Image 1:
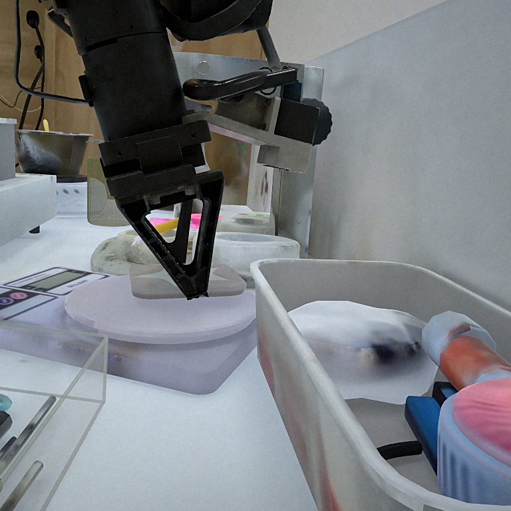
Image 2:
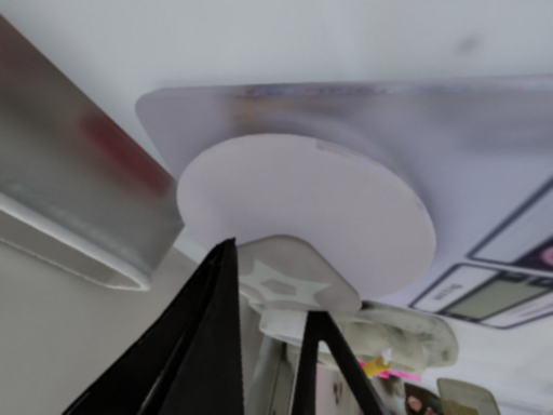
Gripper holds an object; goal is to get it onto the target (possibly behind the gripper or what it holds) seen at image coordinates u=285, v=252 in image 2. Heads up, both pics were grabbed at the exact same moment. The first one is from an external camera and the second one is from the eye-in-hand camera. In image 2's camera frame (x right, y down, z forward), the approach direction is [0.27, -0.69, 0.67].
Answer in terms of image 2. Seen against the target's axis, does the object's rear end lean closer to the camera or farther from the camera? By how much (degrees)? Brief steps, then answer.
Leading end at (281, 277)
10 mm back along its center line: (277, 293)
If it were straight, that would be at (277, 293)
The difference has a component of 0.0 px farther from the camera
At about 0.57 px/mm, that's 0.0 / 0.57 = 0.0 mm
Its rear end leans asin(0.0 / 10) = 0° that way
Answer: 0°
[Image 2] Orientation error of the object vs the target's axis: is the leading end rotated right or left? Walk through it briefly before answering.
Leading end at (281, 277)
10 mm back along its center line: (277, 293)
If it were straight, that would be at (277, 293)
The difference has a component of 0.9 px right
At about 1.74 px/mm, that's 0.9 / 1.74 = 0.5 mm
Its rear end leans asin(0.5 / 10) = 3° that way, so its leading end points left
Answer: Left
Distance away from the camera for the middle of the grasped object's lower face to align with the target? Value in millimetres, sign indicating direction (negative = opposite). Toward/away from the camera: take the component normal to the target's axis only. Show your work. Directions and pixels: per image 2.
Image 2: leading end at (281, 277), target at (285, 252)
Image 1: leading end at (184, 283), target at (165, 297)
Let g be the gap along the axis, d the offset away from image 2's camera, and s the offset to the right in image 2
s ≈ 1.5 mm
In image 2 it looks 14.9 mm out along the axis: 0.87 g + 0.49 d = 14.9
In image 1 it looks 12.9 mm across the axis (right is positive): 0.62 d - 0.79 s = 12.9
Solving: g = 4.3 mm, d = 22.7 mm
Answer: -22.7
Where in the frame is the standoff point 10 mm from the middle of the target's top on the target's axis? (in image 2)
(280, 269)
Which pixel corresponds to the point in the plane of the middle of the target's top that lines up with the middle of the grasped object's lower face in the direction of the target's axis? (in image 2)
(283, 270)
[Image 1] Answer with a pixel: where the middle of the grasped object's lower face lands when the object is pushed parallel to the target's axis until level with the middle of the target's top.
(184, 289)
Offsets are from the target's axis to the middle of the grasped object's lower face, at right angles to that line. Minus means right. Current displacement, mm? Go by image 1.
-12.6 mm
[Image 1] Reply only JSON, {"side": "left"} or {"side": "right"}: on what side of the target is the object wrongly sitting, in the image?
{"side": "right"}
